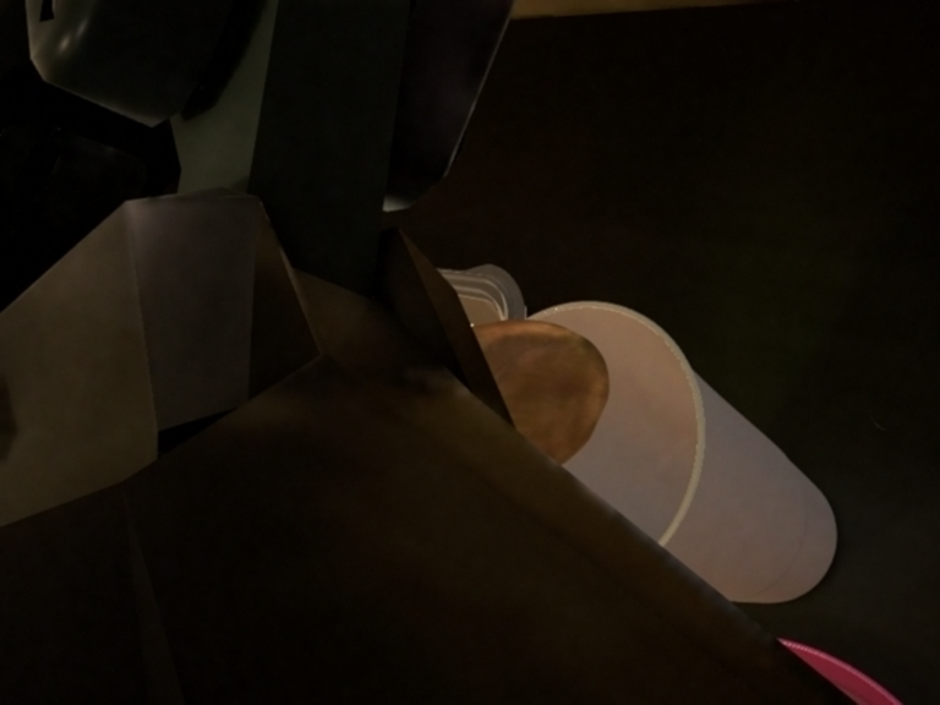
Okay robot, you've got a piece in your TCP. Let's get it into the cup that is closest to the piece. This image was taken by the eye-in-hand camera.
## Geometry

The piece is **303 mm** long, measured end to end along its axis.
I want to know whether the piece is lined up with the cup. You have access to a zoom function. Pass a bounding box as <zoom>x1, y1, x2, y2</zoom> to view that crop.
<zoom>400, 140, 940, 680</zoom>
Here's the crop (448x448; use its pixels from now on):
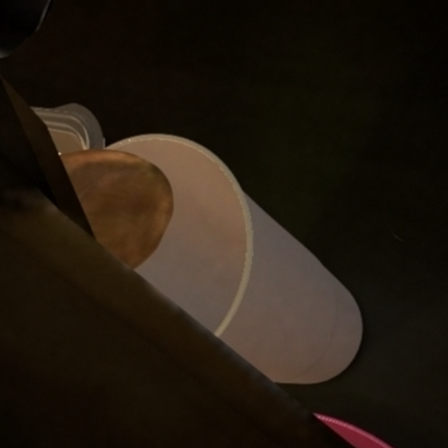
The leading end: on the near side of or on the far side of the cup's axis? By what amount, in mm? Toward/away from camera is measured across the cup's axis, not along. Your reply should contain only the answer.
Near side, 12.3 mm
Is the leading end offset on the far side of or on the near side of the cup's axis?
Near side
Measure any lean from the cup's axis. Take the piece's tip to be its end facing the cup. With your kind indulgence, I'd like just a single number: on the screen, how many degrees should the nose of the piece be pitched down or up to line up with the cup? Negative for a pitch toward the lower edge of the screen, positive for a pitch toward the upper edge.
-8°
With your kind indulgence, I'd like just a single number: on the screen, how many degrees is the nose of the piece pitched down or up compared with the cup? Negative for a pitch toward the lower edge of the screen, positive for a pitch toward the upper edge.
+8°
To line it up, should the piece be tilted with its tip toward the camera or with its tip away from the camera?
Tilt it 9° with its tip toward the camera.
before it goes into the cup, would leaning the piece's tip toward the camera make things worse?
no
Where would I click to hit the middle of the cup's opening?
(133,251)
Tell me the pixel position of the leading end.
(160,228)
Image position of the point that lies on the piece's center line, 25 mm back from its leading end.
(127,223)
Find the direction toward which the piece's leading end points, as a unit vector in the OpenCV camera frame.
[0.55, 0.11, 0.83]
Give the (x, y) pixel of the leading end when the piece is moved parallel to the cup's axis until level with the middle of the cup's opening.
(170,233)
